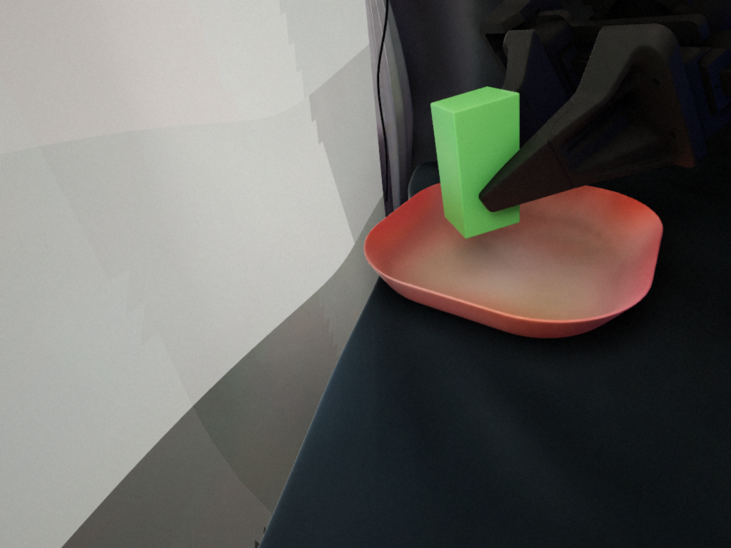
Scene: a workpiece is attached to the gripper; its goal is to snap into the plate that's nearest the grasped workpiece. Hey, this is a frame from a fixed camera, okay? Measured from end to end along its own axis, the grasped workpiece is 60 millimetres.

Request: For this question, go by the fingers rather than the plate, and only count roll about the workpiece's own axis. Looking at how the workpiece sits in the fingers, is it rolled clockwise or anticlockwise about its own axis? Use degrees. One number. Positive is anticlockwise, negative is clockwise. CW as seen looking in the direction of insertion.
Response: 0

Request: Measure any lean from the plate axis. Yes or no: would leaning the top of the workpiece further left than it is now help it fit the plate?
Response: no

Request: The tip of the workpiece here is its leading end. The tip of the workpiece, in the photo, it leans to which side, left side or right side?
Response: right

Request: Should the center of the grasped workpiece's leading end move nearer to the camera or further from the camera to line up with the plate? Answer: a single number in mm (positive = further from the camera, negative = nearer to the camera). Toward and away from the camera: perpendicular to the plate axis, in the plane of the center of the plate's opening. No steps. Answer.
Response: 4.6

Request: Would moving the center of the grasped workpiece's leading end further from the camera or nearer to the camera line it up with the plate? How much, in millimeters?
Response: further, 4.6 mm

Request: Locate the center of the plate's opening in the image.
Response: (503,226)

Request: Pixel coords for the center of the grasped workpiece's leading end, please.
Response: (480,219)

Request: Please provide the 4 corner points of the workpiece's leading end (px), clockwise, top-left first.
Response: (444,217), (493,202), (520,222), (465,239)

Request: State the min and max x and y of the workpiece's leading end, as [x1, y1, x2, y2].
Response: [444, 202, 520, 239]

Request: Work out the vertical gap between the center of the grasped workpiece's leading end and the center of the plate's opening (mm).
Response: 6.3 mm

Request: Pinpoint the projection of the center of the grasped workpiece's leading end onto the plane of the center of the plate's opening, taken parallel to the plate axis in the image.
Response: (479,230)
